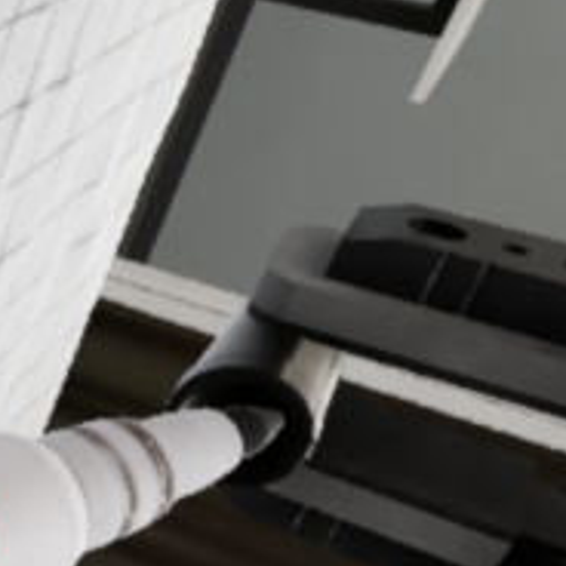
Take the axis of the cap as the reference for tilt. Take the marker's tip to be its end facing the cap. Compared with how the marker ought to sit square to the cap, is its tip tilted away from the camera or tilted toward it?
Toward it

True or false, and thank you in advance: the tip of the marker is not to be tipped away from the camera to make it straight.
False

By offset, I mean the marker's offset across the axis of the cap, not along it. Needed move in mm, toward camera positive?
-15.2 mm

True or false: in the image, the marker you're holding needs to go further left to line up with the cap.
True

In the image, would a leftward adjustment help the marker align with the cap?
Yes

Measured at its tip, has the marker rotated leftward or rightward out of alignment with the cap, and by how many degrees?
Rightward, 30°
